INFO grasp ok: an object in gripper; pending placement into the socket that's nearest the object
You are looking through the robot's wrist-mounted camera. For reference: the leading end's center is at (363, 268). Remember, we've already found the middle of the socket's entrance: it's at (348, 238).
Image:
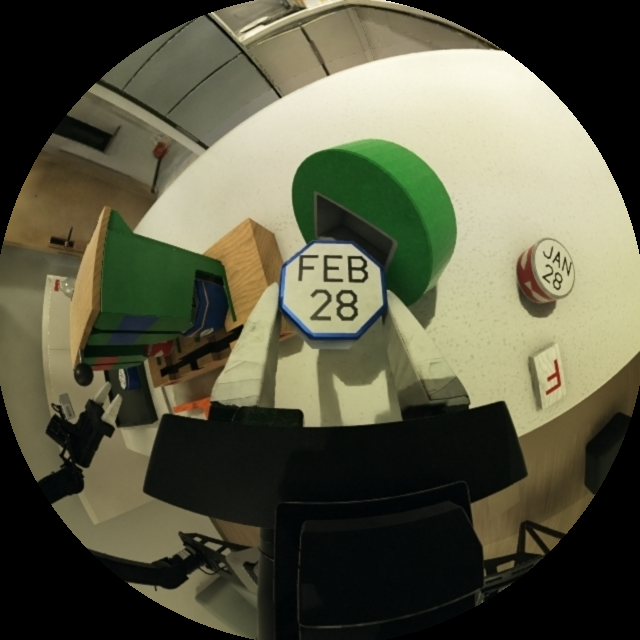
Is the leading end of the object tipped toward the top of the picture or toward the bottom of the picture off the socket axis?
Up

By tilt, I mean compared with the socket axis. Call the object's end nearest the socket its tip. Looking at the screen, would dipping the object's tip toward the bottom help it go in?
Yes

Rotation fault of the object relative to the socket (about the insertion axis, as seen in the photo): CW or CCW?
CW

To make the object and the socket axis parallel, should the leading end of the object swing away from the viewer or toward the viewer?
Away

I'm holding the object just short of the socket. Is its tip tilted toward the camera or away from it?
Toward the camera.

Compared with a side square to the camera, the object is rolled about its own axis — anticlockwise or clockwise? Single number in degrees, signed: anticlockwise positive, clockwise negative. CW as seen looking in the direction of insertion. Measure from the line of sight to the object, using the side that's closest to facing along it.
+13

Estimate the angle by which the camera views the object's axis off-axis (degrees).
63

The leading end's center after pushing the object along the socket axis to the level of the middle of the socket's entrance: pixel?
(366, 265)

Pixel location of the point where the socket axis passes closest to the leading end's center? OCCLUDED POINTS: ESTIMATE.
(344, 240)
